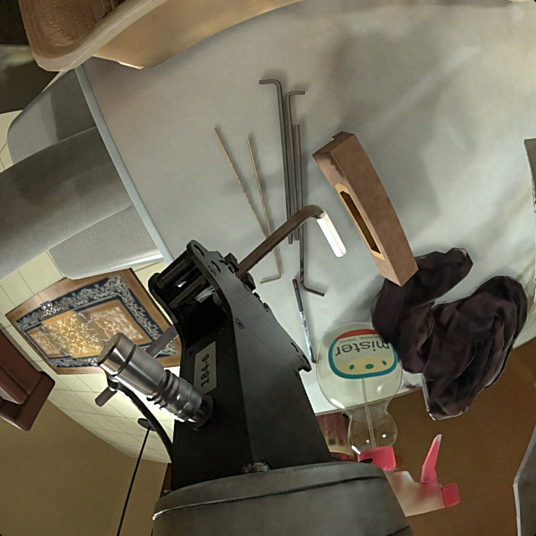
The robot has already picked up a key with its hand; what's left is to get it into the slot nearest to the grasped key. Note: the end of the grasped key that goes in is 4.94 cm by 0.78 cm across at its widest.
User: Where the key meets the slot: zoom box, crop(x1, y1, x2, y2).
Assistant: crop(230, 70, 450, 290)
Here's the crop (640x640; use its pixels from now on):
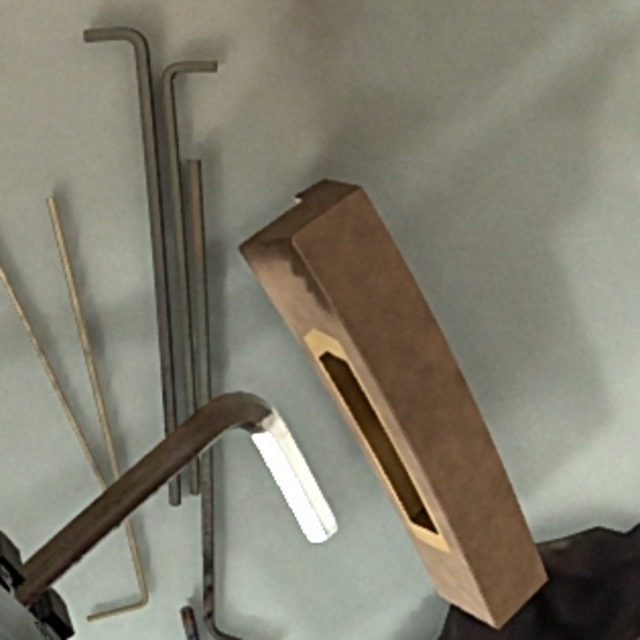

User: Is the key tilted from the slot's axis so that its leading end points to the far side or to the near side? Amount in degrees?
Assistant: Far side, 4°

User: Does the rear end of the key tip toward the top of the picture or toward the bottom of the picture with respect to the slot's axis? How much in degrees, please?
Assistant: Down, 2°

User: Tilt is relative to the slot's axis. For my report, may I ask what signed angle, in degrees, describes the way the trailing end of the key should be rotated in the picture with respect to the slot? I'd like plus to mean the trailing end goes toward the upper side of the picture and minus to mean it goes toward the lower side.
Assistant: +2°

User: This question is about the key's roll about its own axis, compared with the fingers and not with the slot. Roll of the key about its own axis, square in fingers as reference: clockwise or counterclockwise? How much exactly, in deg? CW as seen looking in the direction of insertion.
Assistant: Clockwise, 2°

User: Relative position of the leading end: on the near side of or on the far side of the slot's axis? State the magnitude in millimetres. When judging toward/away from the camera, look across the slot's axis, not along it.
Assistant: Far side, 17.7 mm

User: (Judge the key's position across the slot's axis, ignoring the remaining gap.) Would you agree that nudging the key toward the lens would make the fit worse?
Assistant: No

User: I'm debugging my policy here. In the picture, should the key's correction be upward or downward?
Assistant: Downward
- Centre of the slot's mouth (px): (380, 445)
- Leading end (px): (298, 446)
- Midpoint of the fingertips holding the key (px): (4, 588)
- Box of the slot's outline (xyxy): [319, 350, 437, 534]
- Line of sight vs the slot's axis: 68°
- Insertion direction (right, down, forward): [0.77, -0.64, 0.00]
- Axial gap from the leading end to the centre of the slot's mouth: 10.5 mm
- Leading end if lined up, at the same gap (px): (349, 472)
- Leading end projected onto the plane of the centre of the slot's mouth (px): (327, 421)
